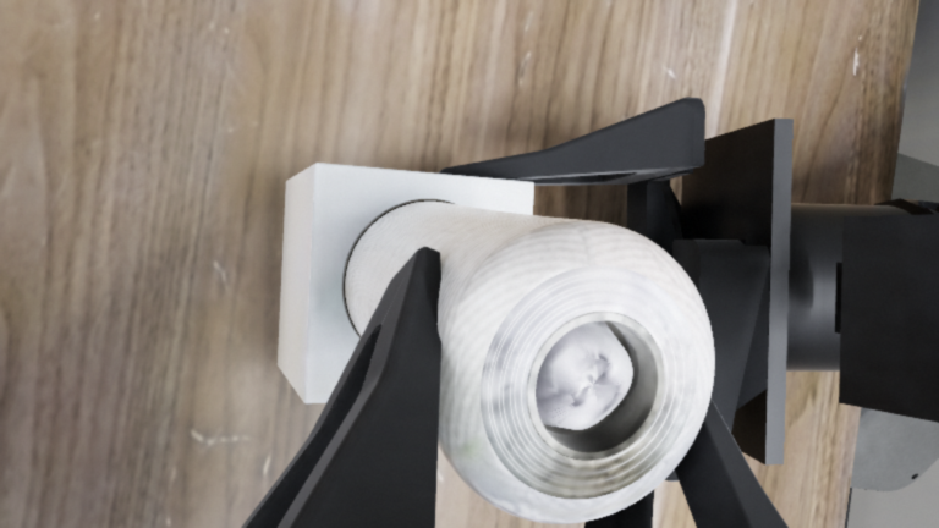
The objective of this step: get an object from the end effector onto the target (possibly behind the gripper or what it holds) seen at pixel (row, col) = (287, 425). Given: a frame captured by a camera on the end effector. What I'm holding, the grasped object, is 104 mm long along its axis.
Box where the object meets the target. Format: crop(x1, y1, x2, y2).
crop(210, 8, 730, 528)
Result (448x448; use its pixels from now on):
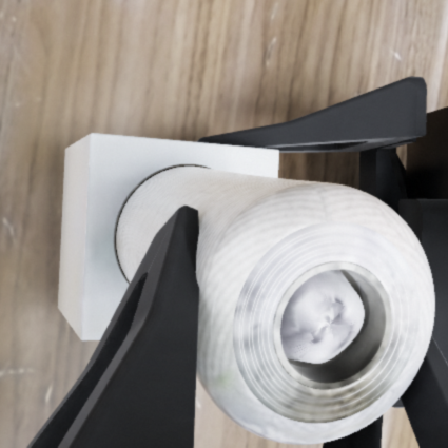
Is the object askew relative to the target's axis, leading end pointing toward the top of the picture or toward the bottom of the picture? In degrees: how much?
up, 6°
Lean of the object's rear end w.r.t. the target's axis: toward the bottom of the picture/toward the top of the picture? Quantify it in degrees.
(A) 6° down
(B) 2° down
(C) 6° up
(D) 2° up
A
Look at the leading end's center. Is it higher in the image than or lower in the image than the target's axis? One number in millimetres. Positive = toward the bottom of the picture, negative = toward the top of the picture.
-0.9
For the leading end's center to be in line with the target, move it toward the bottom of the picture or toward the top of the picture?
down
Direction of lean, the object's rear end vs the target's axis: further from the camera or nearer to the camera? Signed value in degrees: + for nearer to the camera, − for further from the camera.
2
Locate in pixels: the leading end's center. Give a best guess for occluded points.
(187,237)
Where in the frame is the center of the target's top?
(185,240)
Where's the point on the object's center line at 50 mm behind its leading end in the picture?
(236,267)
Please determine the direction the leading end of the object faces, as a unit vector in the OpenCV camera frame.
[-0.30, -0.12, 0.95]
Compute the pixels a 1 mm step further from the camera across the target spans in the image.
2.9
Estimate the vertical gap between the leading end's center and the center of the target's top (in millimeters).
3.3 mm
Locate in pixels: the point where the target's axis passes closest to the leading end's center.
(188,240)
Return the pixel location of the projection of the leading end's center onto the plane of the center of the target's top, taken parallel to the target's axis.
(184,237)
